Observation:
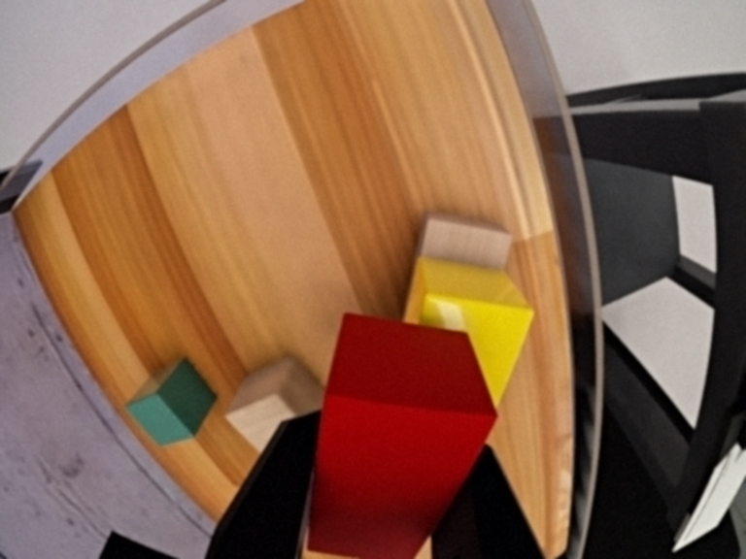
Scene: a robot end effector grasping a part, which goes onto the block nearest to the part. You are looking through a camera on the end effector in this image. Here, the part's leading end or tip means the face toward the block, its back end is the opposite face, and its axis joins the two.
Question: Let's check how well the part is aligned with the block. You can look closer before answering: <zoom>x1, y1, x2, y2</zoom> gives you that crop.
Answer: <zoom>180, 149, 590, 559</zoom>
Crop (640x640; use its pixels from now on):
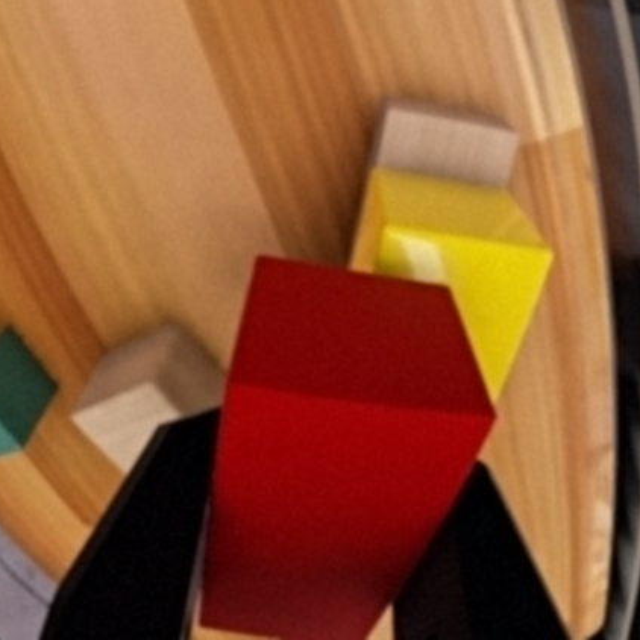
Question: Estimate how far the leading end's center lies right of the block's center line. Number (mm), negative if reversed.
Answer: -19.5
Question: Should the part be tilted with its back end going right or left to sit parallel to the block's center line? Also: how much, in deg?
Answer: 1° left
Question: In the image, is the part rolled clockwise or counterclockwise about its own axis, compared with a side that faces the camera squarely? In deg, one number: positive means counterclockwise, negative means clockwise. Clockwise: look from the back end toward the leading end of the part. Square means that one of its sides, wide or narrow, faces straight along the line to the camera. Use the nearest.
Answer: -10
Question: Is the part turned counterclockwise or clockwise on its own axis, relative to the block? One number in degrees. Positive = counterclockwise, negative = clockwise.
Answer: -1
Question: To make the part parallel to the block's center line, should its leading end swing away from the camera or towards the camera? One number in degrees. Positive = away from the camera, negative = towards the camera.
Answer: 1
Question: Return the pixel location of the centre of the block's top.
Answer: [425, 389]
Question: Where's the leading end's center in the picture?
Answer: [317, 419]
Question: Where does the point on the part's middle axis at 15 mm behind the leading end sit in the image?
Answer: [316, 485]
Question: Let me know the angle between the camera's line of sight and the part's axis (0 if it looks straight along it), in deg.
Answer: 44
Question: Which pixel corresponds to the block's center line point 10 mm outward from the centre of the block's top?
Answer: [432, 426]
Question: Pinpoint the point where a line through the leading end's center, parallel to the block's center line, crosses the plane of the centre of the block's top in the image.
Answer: [318, 389]
